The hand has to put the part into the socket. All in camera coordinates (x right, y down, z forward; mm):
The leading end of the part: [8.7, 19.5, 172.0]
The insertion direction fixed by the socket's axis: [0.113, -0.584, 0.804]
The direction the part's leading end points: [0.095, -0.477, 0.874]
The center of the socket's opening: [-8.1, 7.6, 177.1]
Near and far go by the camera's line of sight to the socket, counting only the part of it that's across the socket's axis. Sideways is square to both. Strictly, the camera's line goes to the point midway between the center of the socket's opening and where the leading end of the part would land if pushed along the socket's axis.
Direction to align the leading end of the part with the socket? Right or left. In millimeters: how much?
left, 19 mm
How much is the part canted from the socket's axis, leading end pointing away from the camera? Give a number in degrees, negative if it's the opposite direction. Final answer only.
7
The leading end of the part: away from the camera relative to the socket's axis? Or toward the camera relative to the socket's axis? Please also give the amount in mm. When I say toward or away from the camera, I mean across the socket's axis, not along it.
away, 4 mm
